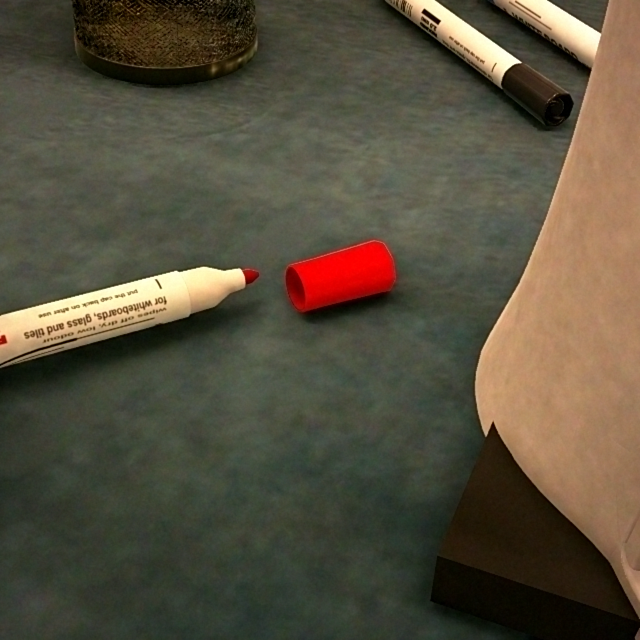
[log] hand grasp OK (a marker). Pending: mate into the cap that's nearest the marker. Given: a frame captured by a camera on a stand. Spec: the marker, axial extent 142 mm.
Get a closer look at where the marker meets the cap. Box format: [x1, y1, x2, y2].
[140, 150, 330, 340]
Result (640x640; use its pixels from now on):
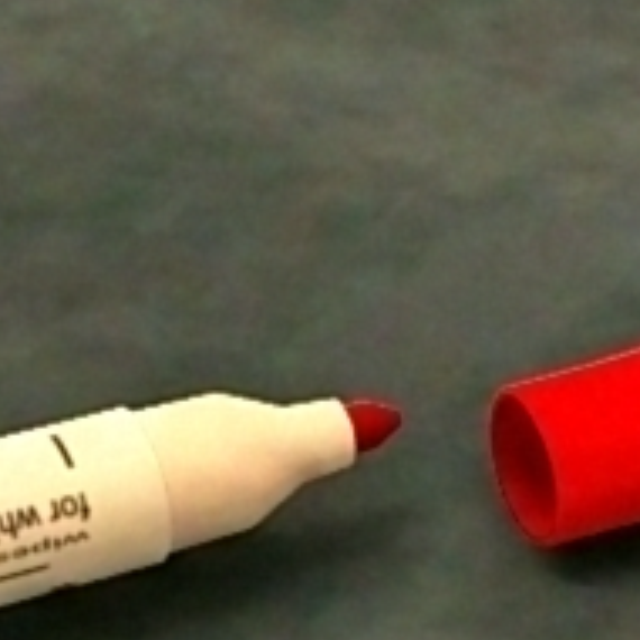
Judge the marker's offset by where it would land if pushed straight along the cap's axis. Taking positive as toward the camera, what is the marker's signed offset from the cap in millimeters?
-6.2 mm
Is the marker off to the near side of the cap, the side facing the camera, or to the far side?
far
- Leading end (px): (398, 417)
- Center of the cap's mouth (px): (523, 467)
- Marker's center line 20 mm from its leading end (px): (202, 469)
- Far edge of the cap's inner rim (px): (498, 473)
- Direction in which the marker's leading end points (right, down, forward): [0.88, -0.25, 0.41]
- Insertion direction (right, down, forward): [0.89, -0.25, 0.38]
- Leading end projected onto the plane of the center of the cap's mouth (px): (479, 396)
